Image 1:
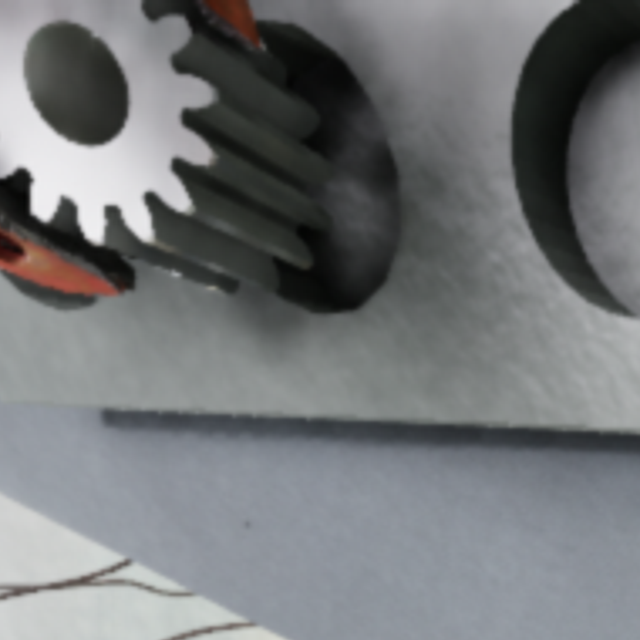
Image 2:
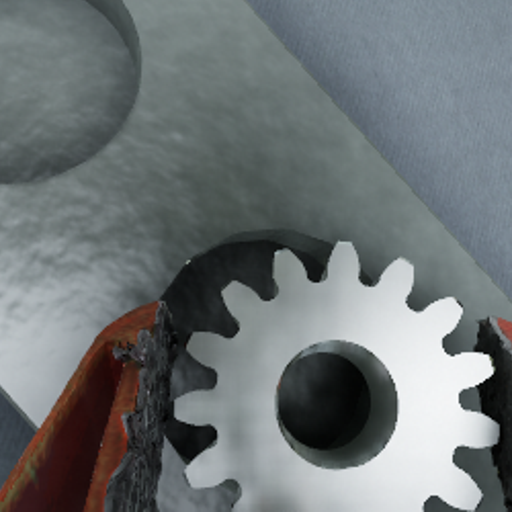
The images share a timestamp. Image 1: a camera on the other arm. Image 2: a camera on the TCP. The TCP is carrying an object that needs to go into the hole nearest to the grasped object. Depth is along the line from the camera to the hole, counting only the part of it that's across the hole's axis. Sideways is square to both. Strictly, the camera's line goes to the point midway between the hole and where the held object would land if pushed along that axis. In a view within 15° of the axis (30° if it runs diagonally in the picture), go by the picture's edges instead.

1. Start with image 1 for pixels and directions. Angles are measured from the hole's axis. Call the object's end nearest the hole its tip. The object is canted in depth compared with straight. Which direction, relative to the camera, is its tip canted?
Away from the camera
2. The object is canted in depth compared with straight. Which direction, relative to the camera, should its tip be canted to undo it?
Toward the camera
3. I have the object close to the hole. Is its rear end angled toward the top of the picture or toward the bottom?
Top
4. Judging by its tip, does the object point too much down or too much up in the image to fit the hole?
down
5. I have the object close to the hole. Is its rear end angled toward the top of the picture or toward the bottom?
Top
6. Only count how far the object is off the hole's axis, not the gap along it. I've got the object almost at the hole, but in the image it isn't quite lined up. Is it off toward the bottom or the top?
bottom
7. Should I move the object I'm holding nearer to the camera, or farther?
I should move it nearer.
